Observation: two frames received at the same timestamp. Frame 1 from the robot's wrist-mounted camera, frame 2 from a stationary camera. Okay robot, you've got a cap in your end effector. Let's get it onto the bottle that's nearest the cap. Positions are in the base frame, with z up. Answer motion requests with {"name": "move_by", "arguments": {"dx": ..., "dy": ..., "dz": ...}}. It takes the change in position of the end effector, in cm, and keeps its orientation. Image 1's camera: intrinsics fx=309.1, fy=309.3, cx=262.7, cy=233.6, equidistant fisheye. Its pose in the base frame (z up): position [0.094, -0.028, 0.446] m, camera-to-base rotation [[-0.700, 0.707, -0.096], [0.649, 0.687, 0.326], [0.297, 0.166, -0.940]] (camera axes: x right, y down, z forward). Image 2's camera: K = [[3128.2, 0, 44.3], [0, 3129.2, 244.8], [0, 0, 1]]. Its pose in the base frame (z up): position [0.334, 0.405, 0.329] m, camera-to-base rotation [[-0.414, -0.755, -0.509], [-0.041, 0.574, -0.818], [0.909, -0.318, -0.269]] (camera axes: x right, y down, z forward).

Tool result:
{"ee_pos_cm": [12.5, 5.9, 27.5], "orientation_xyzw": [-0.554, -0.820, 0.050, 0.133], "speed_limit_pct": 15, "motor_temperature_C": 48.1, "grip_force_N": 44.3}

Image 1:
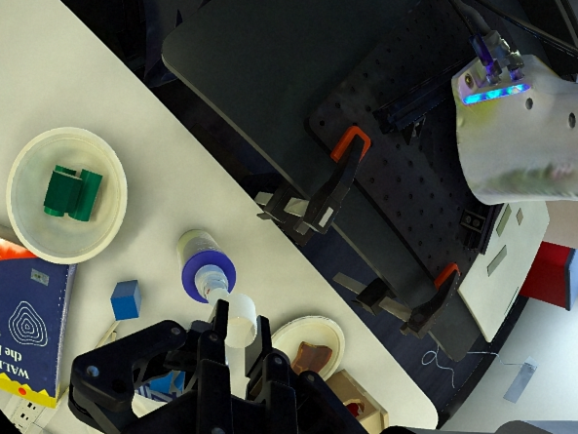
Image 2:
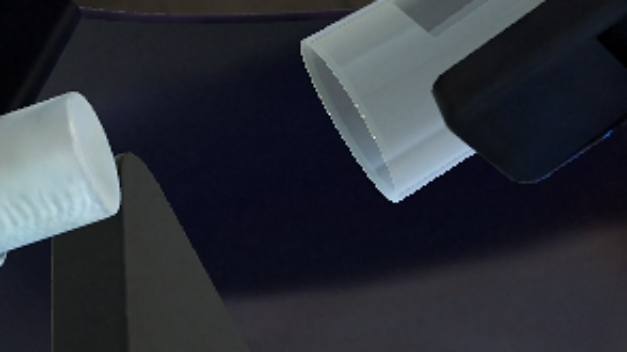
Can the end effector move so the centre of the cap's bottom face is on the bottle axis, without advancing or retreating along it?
{"name": "move_by", "arguments": {"dx": 0.7, "dy": -0.2, "dz": 0.0}}
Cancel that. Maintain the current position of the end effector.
{"name": "move_by", "arguments": {"dx": 0.0, "dy": 0.0, "dz": 0.0}}
